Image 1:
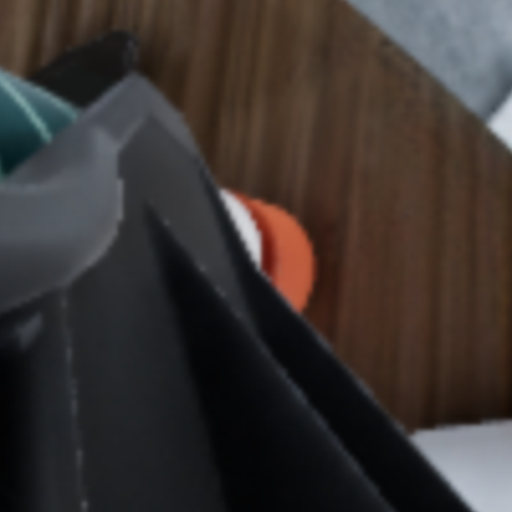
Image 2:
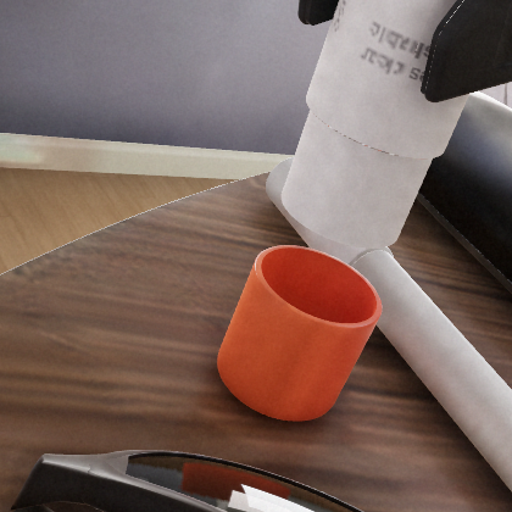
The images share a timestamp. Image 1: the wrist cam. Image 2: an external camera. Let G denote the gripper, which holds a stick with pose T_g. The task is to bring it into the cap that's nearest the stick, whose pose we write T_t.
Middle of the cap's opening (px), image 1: (213, 262)
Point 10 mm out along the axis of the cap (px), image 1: (191, 260)

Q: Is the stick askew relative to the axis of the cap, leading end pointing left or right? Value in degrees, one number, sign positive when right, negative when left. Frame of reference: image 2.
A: +3
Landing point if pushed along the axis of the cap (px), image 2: (312, 275)
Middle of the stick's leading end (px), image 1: (195, 256)
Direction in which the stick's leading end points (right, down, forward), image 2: [-0.34, 0.82, 0.46]
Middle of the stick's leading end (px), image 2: (340, 213)
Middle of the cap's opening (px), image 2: (320, 284)
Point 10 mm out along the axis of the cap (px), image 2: (339, 242)

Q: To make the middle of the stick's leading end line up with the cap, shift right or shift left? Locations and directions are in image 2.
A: Right

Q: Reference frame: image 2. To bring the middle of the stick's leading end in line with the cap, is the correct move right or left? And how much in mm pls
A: 2.0 mm right

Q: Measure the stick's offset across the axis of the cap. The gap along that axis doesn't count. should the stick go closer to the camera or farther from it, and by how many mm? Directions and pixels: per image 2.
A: closer to the camera, 2.1 mm

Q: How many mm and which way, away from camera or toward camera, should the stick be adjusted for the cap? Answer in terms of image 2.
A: 2.1 mm toward the camera.
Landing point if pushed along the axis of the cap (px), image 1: (227, 260)
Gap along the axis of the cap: 14.5 mm
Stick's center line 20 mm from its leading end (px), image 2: (377, 118)

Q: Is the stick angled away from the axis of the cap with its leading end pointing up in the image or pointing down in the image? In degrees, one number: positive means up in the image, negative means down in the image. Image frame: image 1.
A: -3

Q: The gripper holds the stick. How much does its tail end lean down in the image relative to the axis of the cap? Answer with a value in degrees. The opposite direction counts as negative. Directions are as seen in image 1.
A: -3
